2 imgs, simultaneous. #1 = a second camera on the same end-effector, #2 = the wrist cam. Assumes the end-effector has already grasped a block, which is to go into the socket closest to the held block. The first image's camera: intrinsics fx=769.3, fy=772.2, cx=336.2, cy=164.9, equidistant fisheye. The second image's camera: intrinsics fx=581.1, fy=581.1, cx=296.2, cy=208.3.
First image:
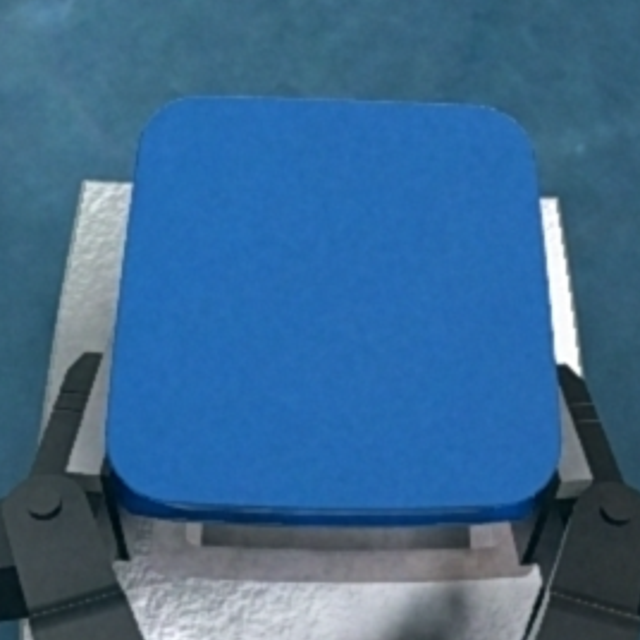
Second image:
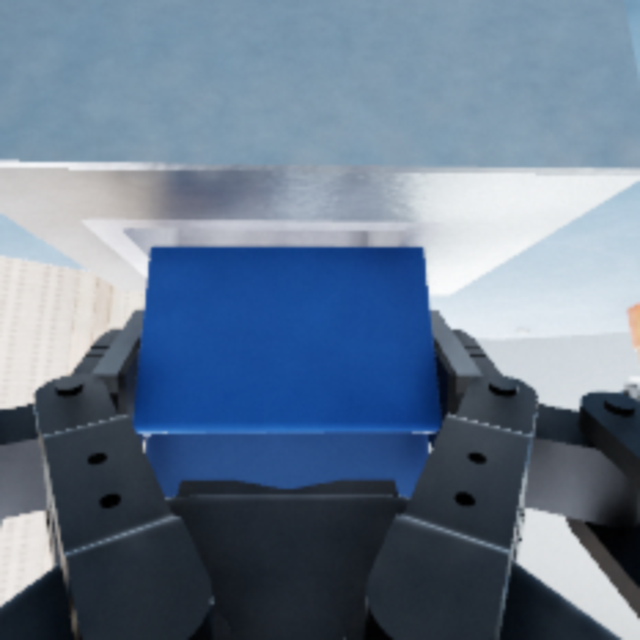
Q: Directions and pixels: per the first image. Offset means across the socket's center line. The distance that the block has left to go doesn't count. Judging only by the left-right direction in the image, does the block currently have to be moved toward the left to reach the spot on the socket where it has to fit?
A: No
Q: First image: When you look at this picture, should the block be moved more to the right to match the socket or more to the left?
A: right
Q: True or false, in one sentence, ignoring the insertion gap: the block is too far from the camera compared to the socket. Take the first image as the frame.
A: True, it is too far from the camera.
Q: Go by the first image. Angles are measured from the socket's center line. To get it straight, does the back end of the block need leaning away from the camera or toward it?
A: Away from the camera
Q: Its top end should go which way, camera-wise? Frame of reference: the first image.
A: Away from the camera.
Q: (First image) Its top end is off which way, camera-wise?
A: Toward the camera.
